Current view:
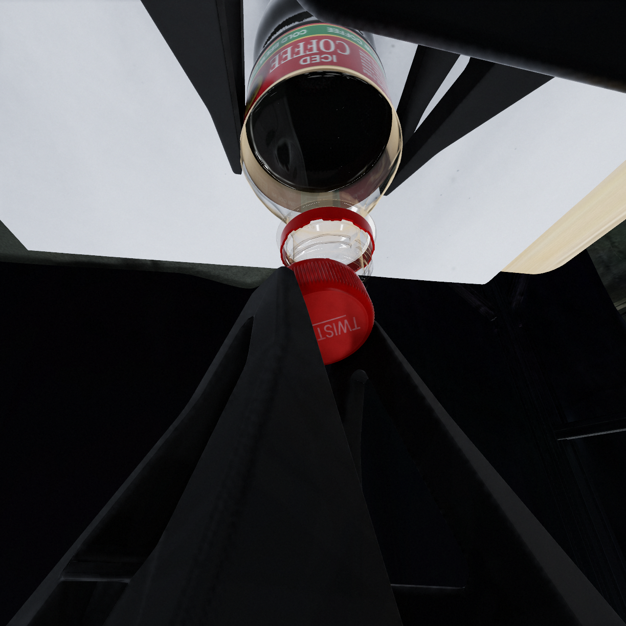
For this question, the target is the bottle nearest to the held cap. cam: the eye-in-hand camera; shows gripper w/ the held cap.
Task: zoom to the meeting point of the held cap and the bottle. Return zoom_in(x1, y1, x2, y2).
zoom_in(250, 200, 440, 390)
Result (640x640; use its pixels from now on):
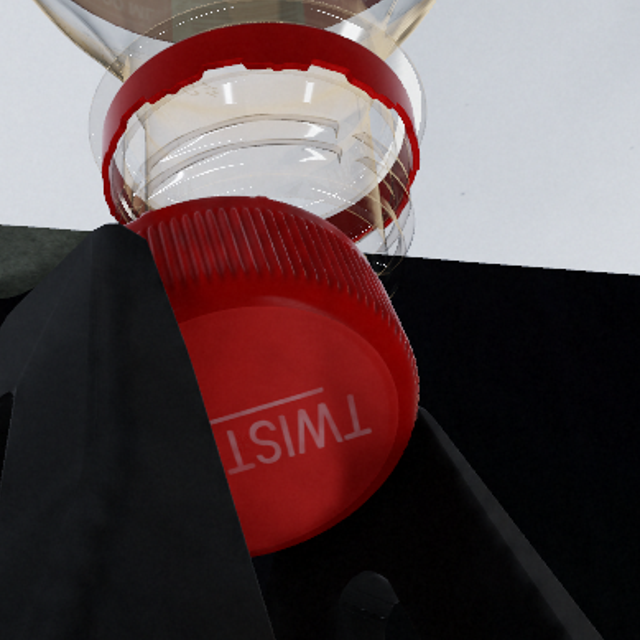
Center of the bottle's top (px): (266, 278)
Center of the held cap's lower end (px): (215, 346)
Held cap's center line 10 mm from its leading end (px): (236, 420)
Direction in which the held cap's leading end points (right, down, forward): [-0.16, -0.61, 0.78]
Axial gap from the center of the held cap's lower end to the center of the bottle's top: 6.9 mm
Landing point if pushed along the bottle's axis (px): (213, 281)
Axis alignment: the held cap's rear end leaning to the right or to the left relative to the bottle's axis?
Right
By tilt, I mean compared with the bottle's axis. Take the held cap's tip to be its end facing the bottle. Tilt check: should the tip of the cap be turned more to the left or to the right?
right
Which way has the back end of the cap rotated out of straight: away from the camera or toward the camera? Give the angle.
Toward the camera, 22°
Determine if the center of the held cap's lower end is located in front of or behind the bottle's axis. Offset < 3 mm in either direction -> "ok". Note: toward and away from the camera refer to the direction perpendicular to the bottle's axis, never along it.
ok
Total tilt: 23°
